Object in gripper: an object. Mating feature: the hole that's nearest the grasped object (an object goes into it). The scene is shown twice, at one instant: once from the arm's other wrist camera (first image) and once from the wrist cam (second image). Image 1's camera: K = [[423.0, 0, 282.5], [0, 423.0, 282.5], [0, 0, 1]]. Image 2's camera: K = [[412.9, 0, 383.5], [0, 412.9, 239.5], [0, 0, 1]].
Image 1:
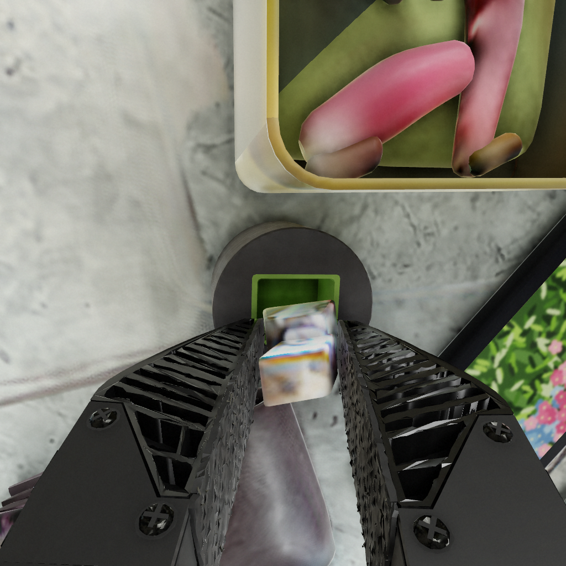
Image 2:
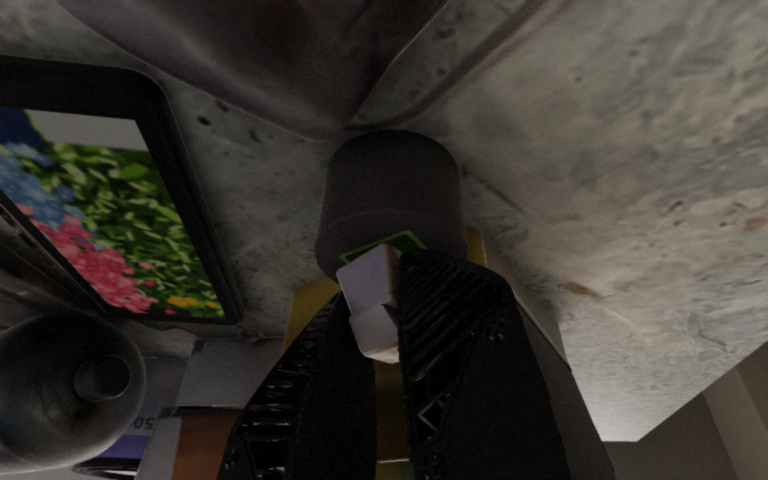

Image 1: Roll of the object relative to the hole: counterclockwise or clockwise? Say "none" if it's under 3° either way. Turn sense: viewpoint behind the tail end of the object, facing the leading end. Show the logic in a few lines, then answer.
Across its leading end, its midline runs from (266, 336) to (336, 326)
Matched to the hole, that would run from (266, 331) to (336, 331)
So it's rolled about 8° counterclockwise
=> Counterclockwise
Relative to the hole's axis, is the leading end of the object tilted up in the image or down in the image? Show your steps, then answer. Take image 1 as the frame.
Leading end at (301, 331)
30 mm back along its center line: (317, 359)
If it were straight, that would be at (328, 368)
The difference has a component of 9.4 px up in the image
At about 3.87 px/mm, that's 9.4 / 3.87 = 2.4 mm
Its tail end leans asin(2.4 / 30) = 5° that way, so its leading end points down in the image
=> Down
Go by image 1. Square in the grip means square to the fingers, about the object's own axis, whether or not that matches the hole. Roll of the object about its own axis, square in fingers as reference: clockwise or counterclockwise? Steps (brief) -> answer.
Across its leading end, its midline runs from (266, 336) to (336, 326)
Square in the fingers, that would run from (266, 331) to (336, 330)
So it's rolled about 7° counterclockwise
=> Counterclockwise
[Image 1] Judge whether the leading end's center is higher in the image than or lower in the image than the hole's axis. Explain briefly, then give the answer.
Leading end at (301, 331), hole at (295, 309)
Gap along the axis ≈ 4.8 mm
Pushed straight in, it lands at (298, 326)
Its miss has a component of 17.2 px down in the image
Scale that way ≈ 2.99 px/mm
Offset = 17.2 / 2.99 = 5.8 mm
=> Lower
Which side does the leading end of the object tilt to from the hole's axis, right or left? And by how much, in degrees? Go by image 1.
5° right
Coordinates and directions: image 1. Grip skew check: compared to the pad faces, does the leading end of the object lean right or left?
Left
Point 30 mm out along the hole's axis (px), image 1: (319, 339)
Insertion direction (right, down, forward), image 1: [-0.18, -0.19, 0.97]
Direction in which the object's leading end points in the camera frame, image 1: [-0.09, -0.11, 0.99]
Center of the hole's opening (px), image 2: (390, 260)
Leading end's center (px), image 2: (378, 265)
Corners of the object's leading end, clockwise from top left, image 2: (335, 269), (384, 239), (420, 260), (372, 286)
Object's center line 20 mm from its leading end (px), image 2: (383, 321)
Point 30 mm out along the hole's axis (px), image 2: (388, 342)
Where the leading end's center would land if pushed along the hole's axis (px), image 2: (378, 253)
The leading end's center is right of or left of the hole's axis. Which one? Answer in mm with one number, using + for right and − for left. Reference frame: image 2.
-4.2
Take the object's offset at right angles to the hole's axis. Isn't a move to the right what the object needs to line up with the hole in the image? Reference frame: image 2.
Yes
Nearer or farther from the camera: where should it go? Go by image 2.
farther
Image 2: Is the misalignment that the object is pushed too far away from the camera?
No
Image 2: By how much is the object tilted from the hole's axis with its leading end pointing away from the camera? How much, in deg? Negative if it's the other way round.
-1
